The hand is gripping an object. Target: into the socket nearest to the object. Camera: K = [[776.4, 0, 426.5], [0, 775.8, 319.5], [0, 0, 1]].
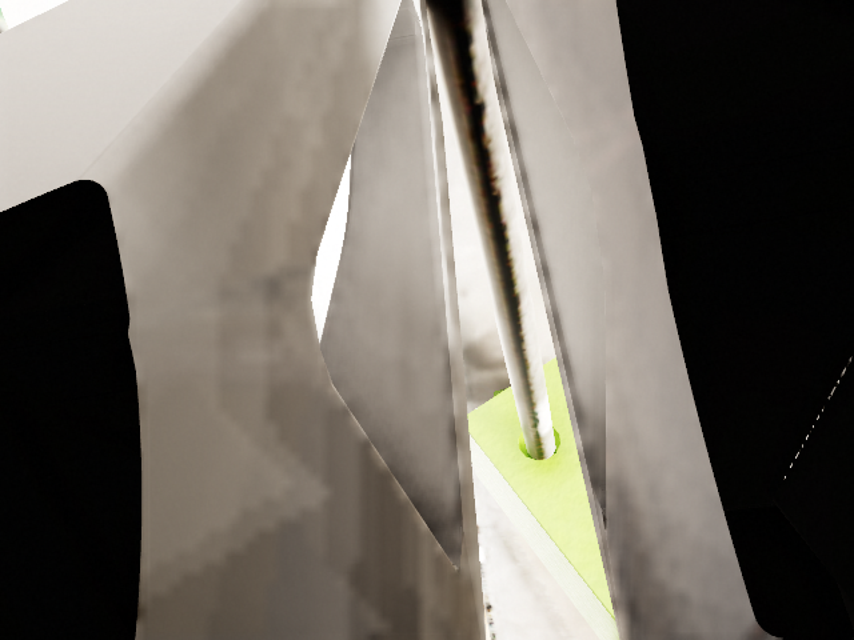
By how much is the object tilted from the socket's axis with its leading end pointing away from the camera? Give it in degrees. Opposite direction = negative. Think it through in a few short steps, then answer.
If it were straight, the object would be seen about 28° from end-on
It's seen about 22° from end-on
Its rear end leans 28 - 22 = 6° toward the camera, so its leading end points away from the camera
Answer: 6

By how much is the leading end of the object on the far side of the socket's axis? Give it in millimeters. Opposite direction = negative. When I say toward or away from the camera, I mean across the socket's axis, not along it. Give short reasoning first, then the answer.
Leading end at (541, 446), socket at (539, 441)
Gap along the axis ≈ 3.4 mm
Pushed straight in, it lands at (542, 453)
Its miss has a component of 12.3 px toward the camera
Scale that way ≈ 3.66 px/mm
Offset = 12.3 / 3.66 = 3.4 mm
Answer: -3.4
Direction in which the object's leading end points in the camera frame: [0.20, 0.52, 0.83]
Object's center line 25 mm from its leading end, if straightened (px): (532, 391)
